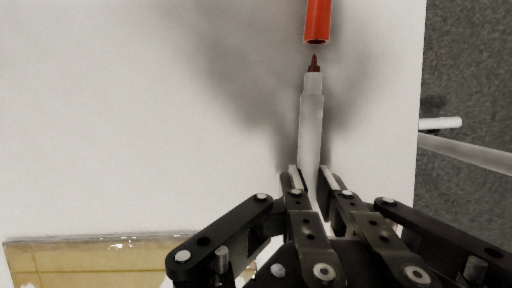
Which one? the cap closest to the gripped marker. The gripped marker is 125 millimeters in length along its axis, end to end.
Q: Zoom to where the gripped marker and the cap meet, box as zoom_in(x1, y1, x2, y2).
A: zoom_in(270, 20, 370, 120)
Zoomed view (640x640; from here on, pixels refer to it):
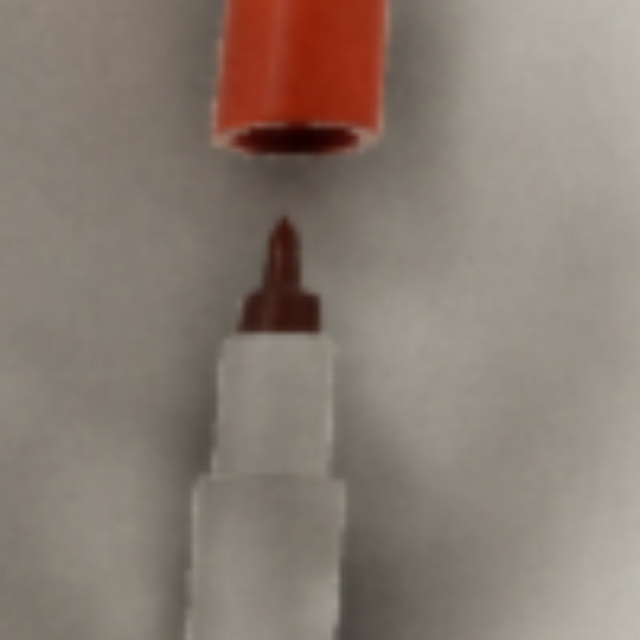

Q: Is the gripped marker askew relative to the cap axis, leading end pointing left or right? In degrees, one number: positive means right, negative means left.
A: -1

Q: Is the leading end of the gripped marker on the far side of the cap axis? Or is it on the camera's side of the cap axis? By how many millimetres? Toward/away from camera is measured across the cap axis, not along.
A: Can't tell exactly from this view: somewhere between 8.0 mm to the camera's side and 4.0 mm to the far side. A closer look or another angle would help.
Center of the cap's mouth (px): (294, 140)
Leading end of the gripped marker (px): (285, 214)
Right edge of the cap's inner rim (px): (357, 139)
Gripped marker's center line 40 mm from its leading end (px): (261, 615)
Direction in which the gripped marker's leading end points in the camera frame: [0.02, -0.99, -0.17]
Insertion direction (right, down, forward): [0.04, -0.98, -0.20]
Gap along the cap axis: 7.0 mm
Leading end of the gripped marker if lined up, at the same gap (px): (288, 215)
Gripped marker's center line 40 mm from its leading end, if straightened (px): (252, 614)
